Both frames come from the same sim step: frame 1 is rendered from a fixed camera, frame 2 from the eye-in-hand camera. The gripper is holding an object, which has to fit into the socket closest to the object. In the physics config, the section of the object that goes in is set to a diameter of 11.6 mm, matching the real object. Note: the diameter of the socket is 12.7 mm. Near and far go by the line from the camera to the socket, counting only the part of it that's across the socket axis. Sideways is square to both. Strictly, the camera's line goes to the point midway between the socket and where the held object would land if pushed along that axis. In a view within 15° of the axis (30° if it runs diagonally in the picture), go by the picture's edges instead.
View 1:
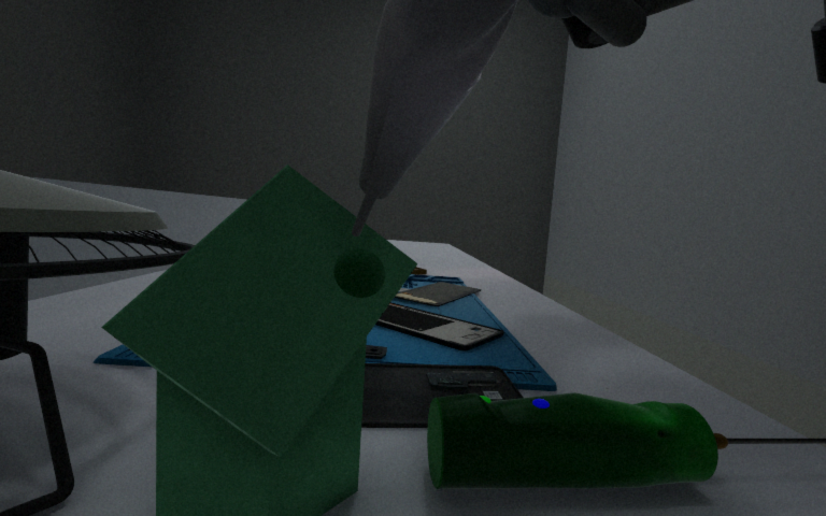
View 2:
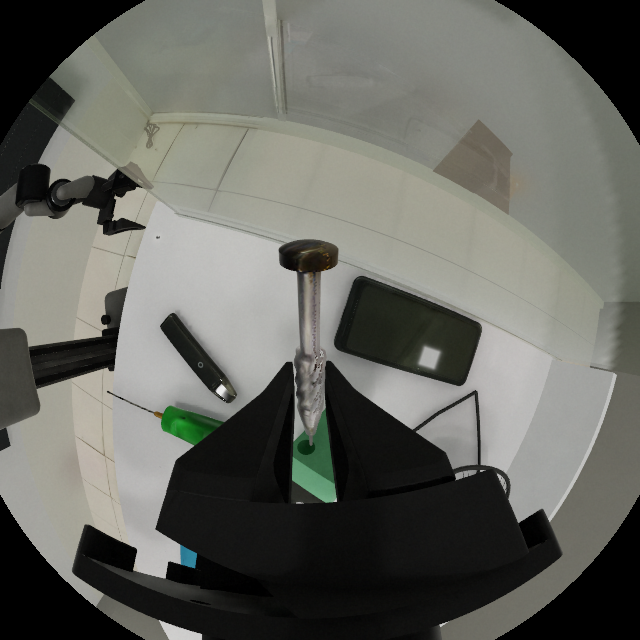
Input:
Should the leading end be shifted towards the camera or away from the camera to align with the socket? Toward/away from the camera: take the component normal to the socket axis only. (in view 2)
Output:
away
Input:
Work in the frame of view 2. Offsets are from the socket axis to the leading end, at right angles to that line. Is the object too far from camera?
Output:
No
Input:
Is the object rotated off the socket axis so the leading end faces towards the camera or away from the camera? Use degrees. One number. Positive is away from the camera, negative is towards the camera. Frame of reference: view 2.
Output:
+3.8
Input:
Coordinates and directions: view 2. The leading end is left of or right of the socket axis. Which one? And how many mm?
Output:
3 mm right
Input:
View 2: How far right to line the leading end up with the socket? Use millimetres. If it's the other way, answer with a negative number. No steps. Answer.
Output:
-3
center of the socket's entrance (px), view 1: x=360, y=272
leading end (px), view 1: x=355, y=232
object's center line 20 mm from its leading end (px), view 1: x=379, y=176
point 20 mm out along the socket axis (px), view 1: x=383, y=237
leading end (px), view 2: x=311, y=444
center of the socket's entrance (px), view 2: x=306, y=447
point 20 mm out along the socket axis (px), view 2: x=305, y=432
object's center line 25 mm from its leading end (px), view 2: x=310, y=425
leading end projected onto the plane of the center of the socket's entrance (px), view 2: x=311, y=452
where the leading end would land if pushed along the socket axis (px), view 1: x=344, y=254
